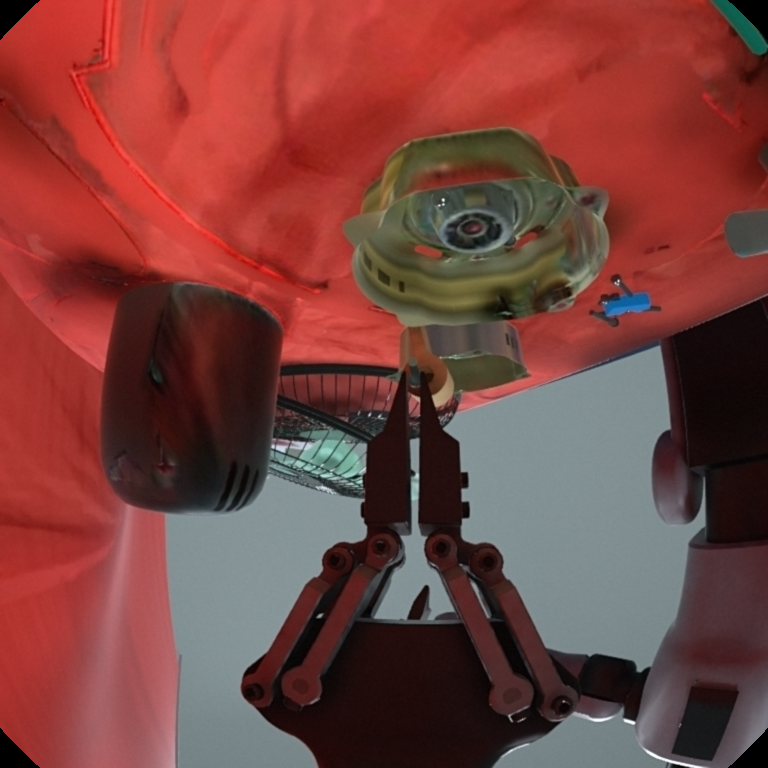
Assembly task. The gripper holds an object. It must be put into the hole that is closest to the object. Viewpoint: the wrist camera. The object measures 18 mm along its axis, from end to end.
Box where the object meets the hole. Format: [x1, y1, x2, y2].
[370, 330, 470, 430]
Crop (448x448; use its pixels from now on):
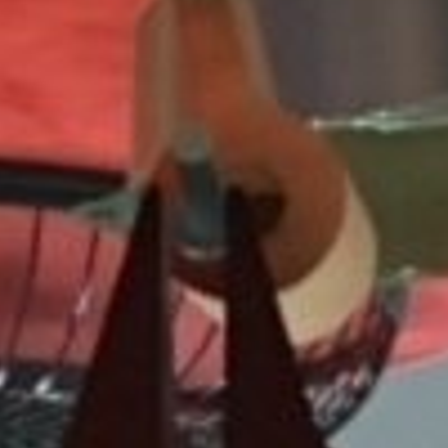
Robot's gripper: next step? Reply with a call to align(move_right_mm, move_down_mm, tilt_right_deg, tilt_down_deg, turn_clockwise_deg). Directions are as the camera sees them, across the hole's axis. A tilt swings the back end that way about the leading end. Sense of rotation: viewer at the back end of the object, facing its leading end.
align(2.6, -3.8, -9, 7, 0)
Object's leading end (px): (207, 231)
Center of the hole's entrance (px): (243, 202)
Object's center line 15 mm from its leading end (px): (194, 159)
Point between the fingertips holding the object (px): (202, 184)
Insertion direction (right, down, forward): [0.31, 0.25, 0.91]
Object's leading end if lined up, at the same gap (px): (234, 189)
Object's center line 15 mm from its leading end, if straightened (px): (164, 183)
